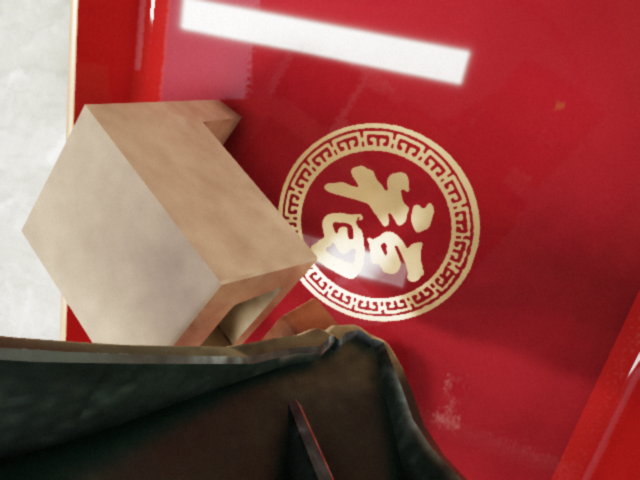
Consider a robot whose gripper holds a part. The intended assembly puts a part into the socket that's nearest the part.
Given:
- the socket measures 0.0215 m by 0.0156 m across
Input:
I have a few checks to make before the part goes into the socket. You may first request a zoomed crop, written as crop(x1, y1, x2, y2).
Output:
crop(130, 160, 380, 410)
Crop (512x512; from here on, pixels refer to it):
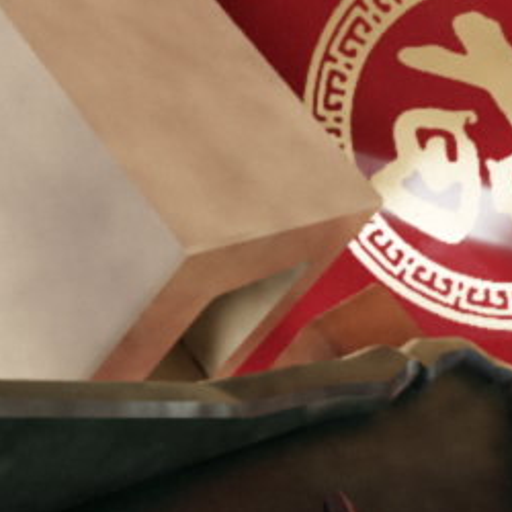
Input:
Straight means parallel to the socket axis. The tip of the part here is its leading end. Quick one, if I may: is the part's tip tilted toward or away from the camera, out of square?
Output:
Away
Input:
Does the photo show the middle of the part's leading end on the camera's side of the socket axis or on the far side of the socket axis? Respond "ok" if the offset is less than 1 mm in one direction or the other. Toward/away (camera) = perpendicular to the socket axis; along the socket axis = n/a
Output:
Far side
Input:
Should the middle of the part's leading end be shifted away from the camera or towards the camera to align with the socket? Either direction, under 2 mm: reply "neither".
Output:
Towards
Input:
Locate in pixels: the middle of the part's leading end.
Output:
x=299, y=342
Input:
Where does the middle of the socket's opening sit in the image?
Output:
x=214, y=338
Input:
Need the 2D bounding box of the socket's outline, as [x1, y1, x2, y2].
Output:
[122, 258, 314, 409]
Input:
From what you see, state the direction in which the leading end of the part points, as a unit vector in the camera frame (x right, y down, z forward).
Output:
[-0.62, -0.70, 0.35]
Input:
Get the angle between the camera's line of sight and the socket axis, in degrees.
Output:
75°
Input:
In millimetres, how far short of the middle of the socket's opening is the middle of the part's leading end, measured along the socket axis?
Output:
4.0 mm
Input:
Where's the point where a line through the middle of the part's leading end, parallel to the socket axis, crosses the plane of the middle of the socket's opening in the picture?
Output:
x=277, y=314
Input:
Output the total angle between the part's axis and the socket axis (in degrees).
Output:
4°
